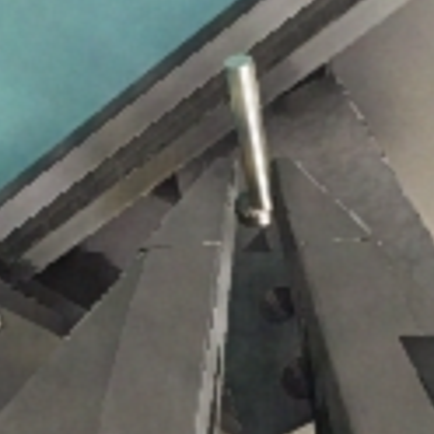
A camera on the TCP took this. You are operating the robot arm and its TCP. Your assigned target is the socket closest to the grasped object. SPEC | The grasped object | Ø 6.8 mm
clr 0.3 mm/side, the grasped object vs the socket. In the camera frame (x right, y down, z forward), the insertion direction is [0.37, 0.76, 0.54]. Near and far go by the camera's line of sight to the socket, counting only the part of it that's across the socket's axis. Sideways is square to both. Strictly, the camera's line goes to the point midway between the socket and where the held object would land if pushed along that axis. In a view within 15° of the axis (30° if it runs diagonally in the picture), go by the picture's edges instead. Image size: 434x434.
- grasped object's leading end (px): (257, 214)
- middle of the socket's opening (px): (278, 305)
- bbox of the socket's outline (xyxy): [259, 286, 299, 324]
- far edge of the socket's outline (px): (270, 290)
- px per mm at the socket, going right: 5.8
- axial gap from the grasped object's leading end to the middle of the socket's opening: 21.8 mm
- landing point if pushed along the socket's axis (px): (302, 295)
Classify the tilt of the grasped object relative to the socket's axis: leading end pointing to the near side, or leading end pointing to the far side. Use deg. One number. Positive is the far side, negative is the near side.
-3.5
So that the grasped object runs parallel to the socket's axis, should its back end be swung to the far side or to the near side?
near side
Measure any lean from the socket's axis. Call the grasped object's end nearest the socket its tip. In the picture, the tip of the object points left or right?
left
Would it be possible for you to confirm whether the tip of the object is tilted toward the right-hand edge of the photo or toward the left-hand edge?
It is tilted toward the left-hand edge.
